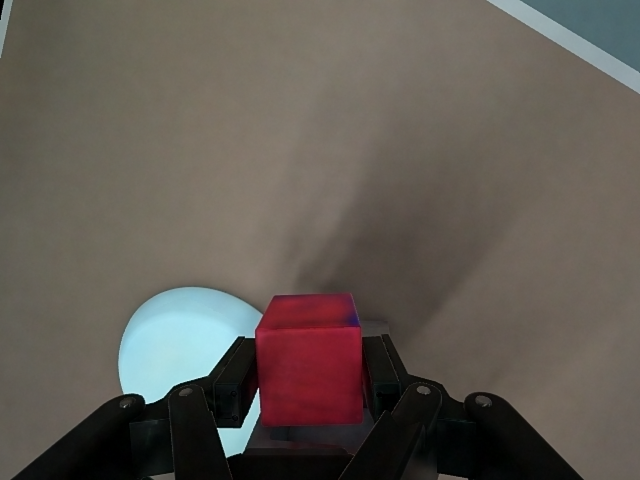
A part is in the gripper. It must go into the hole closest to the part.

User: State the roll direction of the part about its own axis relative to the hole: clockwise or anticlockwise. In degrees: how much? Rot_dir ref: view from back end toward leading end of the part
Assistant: Anticlockwise, 7°
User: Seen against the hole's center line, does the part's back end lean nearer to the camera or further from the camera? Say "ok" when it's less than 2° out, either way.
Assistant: Further
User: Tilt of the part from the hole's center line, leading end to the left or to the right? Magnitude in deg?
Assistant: Left, 1°
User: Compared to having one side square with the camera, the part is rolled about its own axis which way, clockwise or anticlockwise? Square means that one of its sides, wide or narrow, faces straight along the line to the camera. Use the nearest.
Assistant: Clockwise
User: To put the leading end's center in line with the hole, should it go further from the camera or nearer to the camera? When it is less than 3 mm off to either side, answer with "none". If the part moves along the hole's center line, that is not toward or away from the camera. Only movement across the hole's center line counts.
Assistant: none
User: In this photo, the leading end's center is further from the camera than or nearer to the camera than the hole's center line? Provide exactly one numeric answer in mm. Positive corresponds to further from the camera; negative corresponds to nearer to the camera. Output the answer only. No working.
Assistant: 0.8
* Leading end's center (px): [314, 393]
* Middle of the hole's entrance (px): [328, 401]
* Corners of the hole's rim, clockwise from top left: [293, 367], [374, 371], [378, 448], [268, 439]
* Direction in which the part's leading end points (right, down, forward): [0.04, 0.99, 0.13]
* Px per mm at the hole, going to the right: 1.8
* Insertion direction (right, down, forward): [0.06, 0.97, 0.22]
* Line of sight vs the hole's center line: 49°
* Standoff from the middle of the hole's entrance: 5.2 mm
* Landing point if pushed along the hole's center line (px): [314, 401]
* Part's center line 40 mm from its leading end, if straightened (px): [309, 328]
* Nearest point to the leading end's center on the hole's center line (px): [328, 393]
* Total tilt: 5°
